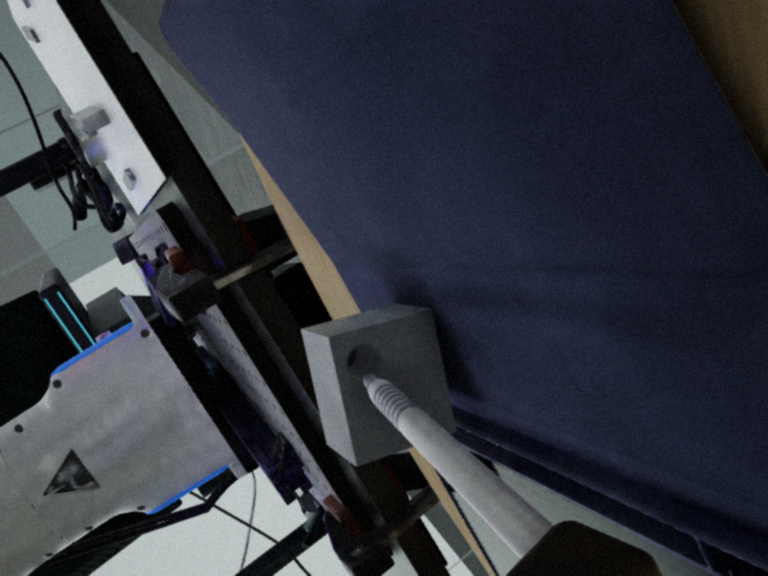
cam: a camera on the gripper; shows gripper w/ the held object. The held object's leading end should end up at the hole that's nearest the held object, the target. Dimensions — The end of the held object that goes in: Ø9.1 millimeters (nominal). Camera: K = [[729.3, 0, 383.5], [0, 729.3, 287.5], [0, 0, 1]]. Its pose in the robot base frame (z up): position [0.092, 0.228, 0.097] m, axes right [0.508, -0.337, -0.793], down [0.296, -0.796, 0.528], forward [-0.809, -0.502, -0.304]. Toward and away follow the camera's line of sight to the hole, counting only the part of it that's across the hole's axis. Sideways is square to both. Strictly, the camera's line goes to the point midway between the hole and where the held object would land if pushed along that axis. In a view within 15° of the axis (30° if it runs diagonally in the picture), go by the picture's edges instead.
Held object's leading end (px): (368, 379)
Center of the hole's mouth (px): (364, 362)
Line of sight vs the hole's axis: 22°
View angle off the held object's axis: 20°
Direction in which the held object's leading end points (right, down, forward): [-0.27, -0.12, 0.95]
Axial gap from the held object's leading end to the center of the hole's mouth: 7.6 mm
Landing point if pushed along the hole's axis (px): (360, 376)
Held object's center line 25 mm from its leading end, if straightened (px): (395, 390)

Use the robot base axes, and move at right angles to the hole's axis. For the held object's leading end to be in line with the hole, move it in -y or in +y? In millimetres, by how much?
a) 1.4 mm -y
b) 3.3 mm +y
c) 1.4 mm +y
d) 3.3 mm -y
b

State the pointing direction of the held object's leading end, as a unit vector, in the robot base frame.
[-0.95, -0.29, -0.14]

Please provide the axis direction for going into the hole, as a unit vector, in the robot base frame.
[-0.95, -0.31, 0.00]

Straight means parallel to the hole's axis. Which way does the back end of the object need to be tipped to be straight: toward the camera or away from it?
The back end needs to be tipped away from the camera.

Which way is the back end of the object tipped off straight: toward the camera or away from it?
The back end is tipped toward the camera.

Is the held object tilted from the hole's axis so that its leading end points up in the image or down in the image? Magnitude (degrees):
7° up

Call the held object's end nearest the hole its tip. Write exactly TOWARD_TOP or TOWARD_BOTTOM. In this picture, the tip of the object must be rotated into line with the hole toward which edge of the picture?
TOWARD_BOTTOM

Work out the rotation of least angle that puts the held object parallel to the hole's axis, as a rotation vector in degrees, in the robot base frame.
[-3, 8, 1]

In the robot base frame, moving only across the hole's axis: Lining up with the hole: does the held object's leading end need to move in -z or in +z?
-z
